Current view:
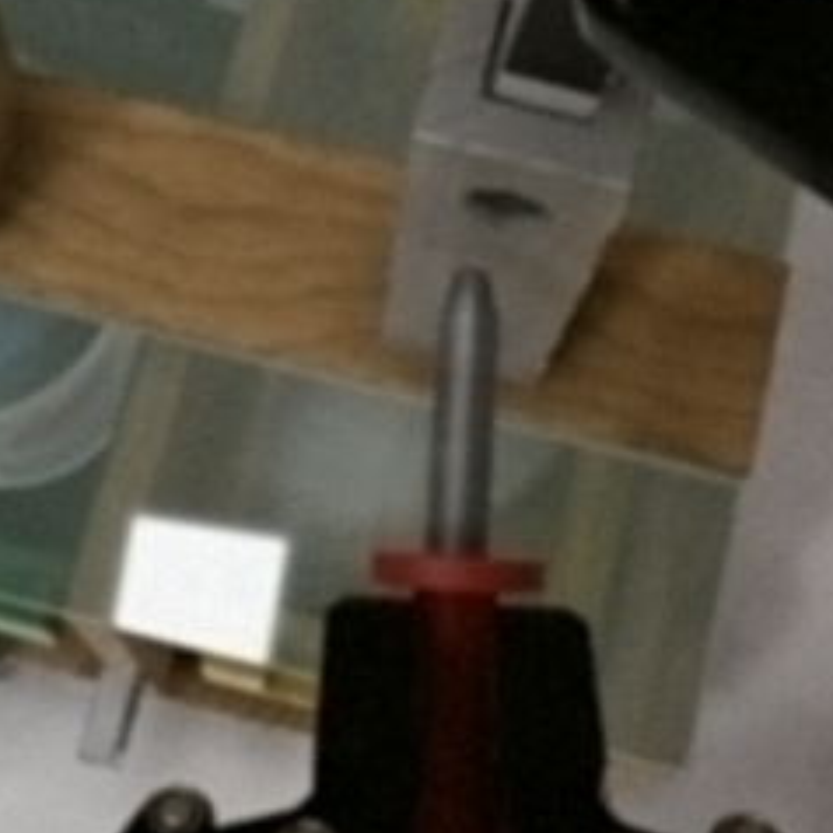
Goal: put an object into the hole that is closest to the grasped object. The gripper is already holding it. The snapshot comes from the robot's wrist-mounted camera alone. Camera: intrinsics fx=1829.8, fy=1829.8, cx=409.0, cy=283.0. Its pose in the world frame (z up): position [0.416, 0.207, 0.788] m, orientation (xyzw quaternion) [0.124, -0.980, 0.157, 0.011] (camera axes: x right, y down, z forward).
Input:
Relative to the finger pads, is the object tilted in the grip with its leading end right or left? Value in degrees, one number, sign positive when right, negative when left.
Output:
0
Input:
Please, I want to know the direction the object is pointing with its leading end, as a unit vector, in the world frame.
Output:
[0.19, -0.97, 0.17]
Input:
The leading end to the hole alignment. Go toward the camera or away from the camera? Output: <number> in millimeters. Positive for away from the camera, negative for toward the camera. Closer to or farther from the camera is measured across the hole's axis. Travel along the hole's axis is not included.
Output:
-6
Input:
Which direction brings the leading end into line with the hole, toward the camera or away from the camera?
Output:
toward
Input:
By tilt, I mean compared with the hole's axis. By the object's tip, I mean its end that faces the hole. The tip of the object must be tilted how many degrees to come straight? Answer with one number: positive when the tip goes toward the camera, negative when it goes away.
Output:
-10°
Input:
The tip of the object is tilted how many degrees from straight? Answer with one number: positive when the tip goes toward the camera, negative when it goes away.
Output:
+10°
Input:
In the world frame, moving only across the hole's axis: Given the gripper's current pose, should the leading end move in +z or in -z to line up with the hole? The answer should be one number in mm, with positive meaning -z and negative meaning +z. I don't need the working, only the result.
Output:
-6
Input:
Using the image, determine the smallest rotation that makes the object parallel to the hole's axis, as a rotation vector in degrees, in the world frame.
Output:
[10, 0, -11]
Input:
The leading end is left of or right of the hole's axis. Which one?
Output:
left
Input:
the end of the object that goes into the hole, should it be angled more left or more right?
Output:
right
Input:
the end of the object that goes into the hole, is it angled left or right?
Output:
left
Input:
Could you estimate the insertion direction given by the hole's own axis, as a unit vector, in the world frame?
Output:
[0.00, -1.00, 0.00]
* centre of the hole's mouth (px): (506, 208)
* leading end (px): (471, 269)
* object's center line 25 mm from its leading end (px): (457, 534)
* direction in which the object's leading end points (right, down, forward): [0.06, -0.99, 0.14]
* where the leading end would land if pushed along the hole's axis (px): (482, 225)
